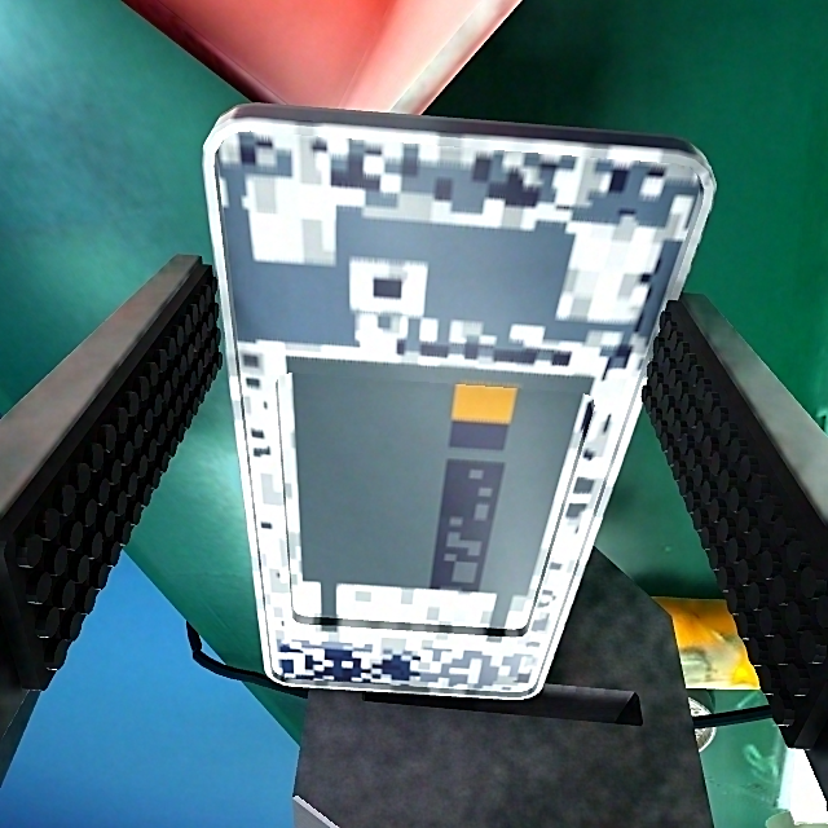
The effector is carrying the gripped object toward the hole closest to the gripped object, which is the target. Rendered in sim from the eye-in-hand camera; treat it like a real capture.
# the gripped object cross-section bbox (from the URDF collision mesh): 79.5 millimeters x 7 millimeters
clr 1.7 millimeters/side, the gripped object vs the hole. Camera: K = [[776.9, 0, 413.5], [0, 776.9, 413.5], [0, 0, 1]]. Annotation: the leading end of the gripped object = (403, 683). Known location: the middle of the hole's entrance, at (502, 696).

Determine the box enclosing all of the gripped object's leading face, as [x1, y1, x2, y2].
[281, 665, 526, 700]

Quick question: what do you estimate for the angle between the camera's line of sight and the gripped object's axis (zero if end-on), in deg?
28.7°

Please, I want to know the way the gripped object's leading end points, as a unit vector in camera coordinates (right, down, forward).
[-0.07, 0.74, 0.67]

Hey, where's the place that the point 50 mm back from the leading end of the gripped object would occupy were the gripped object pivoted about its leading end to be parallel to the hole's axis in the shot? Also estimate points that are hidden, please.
(419, 592)

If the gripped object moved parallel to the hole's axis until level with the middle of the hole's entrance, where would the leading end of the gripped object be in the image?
(402, 685)

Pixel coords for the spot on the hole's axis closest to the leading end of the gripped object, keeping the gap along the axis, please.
(503, 694)

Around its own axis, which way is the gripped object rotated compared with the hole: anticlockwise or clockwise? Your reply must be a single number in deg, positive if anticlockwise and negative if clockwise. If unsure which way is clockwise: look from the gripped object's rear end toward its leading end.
1.0

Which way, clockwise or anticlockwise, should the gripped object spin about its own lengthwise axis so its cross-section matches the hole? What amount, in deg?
clockwise, 1.0°

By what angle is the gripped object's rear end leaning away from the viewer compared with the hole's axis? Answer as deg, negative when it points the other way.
2.8

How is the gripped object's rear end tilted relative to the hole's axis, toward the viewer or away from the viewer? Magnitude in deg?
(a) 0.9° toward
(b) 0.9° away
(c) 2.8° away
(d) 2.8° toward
c

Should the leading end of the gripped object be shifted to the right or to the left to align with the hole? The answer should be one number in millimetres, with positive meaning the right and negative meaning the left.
29

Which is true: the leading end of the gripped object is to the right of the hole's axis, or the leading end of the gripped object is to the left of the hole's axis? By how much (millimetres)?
left, 29 mm

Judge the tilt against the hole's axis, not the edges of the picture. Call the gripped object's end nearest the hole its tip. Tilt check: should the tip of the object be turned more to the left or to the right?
left
